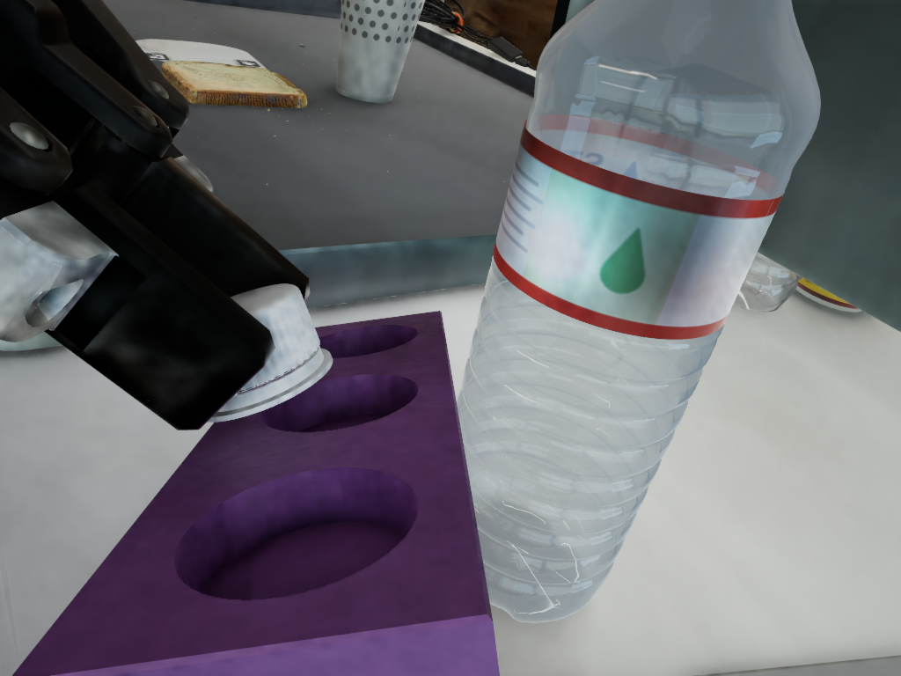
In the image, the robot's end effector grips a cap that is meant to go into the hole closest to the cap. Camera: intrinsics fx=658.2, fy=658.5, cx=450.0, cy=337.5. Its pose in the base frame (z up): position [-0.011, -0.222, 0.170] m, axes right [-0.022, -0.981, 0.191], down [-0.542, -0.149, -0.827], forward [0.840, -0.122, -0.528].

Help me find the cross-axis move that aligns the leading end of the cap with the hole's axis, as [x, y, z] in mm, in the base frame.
[11.4, -11.5, -0.1]

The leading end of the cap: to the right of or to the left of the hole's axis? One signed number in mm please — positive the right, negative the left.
-14

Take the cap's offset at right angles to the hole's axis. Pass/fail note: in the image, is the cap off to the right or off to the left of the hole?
Off to the left

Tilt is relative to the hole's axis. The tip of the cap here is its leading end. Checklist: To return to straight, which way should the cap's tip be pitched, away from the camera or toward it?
The tip should be pitched 2° toward the camera.

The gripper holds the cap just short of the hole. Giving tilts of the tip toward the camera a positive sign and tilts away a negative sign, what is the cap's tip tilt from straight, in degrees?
-2°

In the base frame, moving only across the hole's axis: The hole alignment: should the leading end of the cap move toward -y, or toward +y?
-y

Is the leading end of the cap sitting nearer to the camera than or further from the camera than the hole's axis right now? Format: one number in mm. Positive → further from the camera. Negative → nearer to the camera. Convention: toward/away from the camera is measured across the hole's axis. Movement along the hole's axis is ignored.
-8

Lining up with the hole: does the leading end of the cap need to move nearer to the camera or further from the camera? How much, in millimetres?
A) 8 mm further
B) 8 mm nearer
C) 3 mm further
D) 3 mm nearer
A

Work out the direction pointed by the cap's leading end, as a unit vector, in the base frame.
[-0.22, -0.46, -0.86]

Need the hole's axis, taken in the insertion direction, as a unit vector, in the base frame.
[-0.31, -0.30, -0.90]

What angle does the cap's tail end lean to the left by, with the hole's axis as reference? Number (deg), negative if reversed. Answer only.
+11
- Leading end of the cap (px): (265, 386)
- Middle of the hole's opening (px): (340, 400)
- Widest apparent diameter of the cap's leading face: 150 px
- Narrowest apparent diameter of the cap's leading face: 44 px
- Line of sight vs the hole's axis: 71°
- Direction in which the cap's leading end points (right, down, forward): [0.29, 0.90, 0.33]
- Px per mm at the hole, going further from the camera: 1.5
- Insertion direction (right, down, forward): [0.12, 0.96, 0.25]
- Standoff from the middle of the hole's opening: 8 mm
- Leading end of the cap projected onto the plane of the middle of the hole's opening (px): (274, 427)
